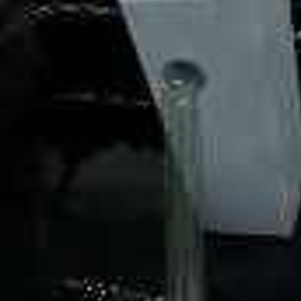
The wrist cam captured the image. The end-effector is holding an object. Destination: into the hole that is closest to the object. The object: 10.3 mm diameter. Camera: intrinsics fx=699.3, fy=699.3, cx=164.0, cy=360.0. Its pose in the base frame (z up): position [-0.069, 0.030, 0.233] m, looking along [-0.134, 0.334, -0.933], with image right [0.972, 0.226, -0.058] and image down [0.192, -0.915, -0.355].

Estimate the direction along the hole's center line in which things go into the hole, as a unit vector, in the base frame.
[0.00, 1.00, 0.00]

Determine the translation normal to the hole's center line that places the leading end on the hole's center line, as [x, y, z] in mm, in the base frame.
[0.1, 0.0, 0.8]

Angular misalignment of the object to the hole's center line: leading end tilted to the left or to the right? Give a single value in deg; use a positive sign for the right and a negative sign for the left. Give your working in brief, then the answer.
Leading end at [180, 90]
50 mm back along its center line: [185, 256]
If it were straight, that would be at [137, 246]
The difference has a component of 49.1 px to the right
At about 3.95 px/mm, that's 49.1 / 3.95 = 12.4 mm
Its back end leans asin(12.4 / 50) = 14° that way, so its leading end points to the left
Answer: -14

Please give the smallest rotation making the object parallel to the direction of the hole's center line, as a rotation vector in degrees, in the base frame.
[-4, 0, -14]

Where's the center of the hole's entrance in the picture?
[183, 77]

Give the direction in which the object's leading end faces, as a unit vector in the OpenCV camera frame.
[-0.02, -0.96, 0.29]

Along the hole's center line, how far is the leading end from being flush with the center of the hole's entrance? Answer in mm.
3.8 mm

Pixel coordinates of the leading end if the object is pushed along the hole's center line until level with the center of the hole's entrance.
[183, 79]

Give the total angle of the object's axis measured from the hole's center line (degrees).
14

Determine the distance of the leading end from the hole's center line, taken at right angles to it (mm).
0.8
